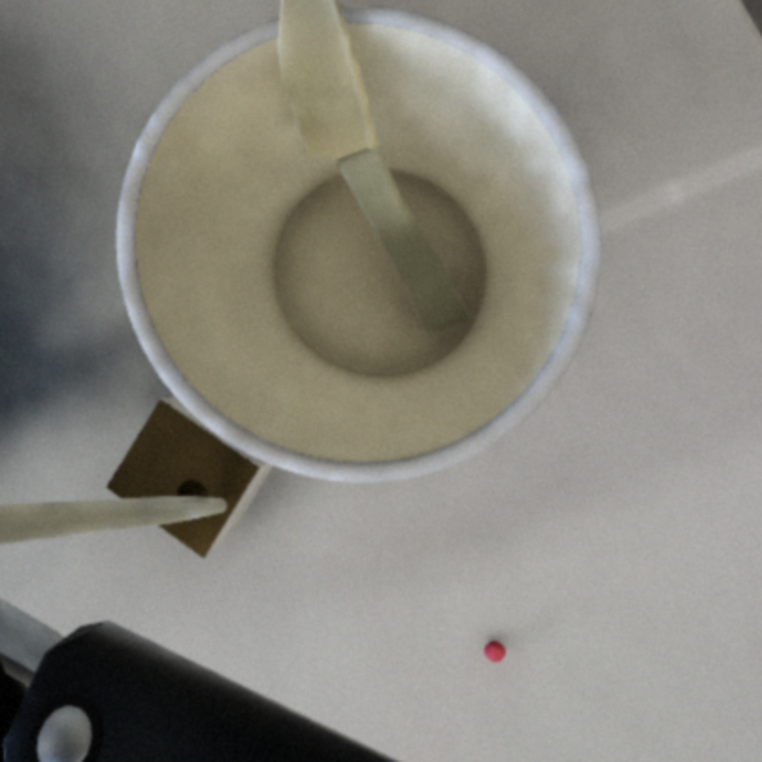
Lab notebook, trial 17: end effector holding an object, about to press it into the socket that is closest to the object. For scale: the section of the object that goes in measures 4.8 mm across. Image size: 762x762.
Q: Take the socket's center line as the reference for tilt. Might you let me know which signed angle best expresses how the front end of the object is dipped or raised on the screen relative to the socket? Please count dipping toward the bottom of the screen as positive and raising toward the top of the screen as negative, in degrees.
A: +5°

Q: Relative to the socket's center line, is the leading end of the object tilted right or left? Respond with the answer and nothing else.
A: Right

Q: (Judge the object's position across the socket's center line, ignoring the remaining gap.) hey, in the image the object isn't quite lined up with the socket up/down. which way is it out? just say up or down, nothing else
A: down

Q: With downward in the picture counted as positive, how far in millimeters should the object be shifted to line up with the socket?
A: -2 mm

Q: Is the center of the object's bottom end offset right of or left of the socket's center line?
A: Right

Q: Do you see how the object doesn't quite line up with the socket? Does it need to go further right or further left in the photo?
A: It needs to go further left.

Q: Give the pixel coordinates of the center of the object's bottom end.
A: (220, 505)

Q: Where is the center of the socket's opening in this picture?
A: (192, 495)

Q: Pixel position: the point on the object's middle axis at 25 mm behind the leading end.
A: (194, 507)

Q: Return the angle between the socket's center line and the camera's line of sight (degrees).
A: 12

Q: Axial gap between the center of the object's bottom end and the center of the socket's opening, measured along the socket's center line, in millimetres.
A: Unclear when looking along the axis: roughly 0 to 17 mm. A look from the side would help.

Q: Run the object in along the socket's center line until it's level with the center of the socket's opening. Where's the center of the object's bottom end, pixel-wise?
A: (222, 503)

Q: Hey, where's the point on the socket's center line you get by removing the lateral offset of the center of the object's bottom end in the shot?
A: (189, 497)

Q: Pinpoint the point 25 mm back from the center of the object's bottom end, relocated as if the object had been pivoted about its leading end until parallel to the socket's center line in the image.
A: (201, 518)
